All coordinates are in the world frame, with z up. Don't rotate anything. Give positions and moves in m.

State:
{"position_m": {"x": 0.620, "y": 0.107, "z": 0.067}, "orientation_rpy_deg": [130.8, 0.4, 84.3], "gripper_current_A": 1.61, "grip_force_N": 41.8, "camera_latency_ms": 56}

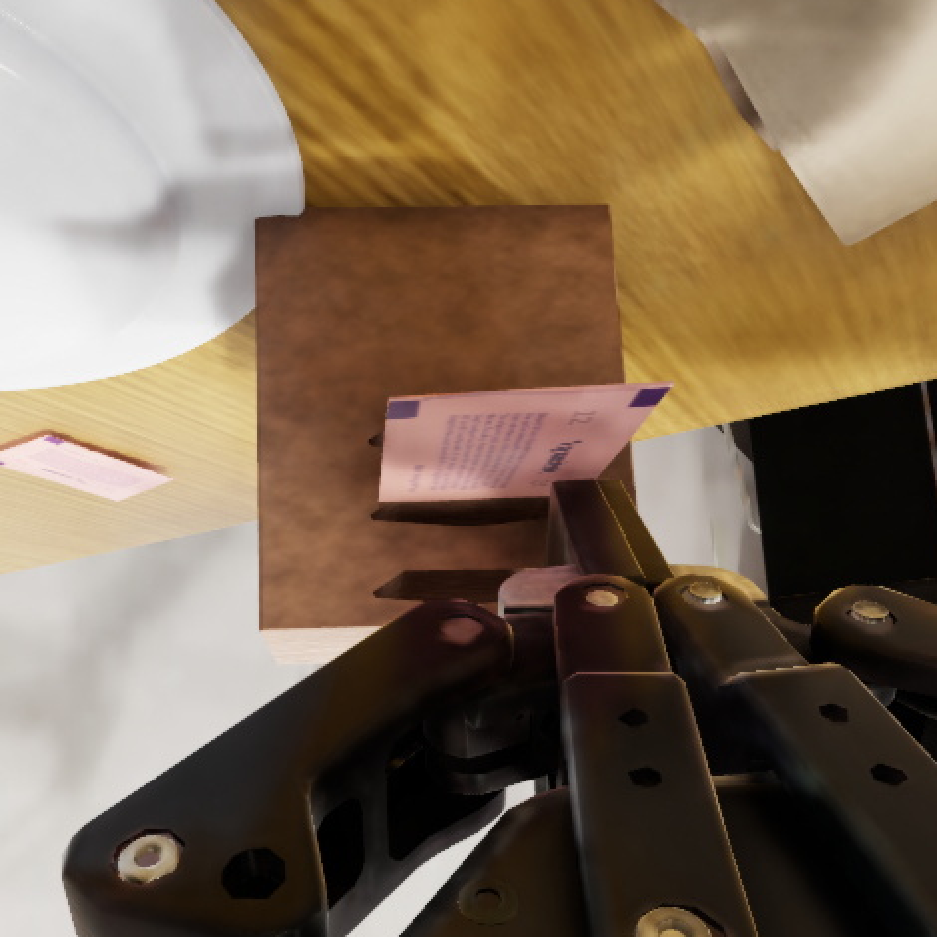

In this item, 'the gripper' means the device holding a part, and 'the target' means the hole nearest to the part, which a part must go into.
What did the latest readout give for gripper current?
1.61 A
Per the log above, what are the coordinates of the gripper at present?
{"x": 0.620, "y": 0.107, "z": 0.067}
